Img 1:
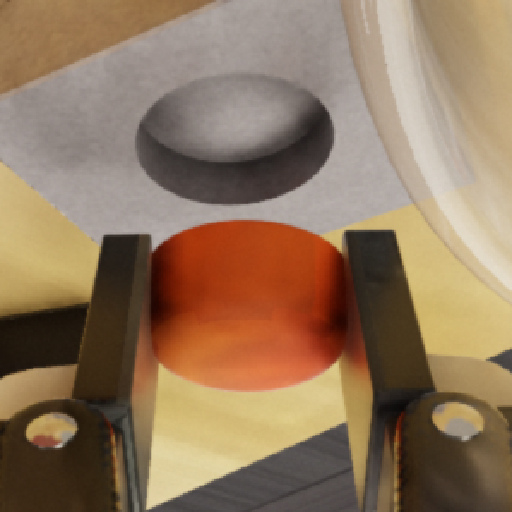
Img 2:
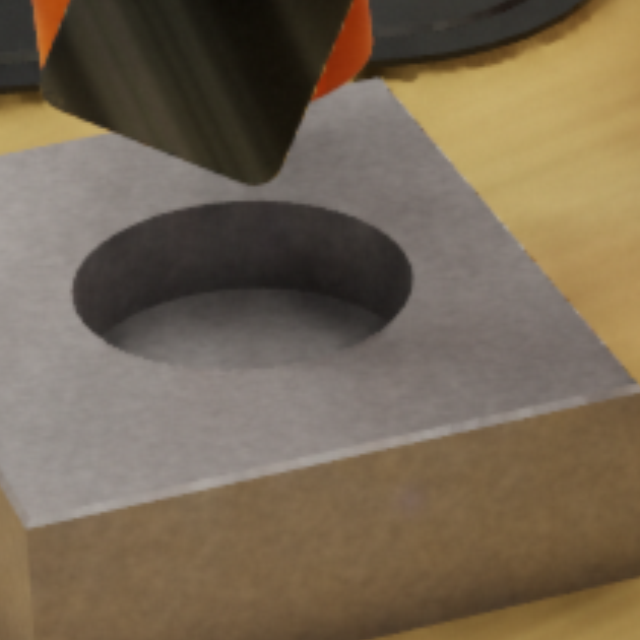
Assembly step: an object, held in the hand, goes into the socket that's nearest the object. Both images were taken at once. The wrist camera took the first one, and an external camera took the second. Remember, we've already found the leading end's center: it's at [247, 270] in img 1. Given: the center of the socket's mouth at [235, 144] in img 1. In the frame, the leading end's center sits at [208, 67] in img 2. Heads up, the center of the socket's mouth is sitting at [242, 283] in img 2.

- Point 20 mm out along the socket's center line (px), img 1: [244, 250]
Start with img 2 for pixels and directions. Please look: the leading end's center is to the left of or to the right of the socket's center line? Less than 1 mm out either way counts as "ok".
Left
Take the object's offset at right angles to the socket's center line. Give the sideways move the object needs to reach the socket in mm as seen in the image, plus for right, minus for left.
+2 mm
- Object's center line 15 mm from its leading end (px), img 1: [246, 365]
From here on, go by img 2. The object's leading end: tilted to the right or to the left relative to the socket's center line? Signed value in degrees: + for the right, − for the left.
+3
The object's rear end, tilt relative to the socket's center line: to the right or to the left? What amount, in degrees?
Left, 3 degrees
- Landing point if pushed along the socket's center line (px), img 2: [220, 284]
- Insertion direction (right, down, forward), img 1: [-0.09, -0.86, 0.51]
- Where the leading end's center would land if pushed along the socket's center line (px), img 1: [237, 153]
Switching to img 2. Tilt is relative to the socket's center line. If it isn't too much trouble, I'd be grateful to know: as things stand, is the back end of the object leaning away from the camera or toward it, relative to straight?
Away
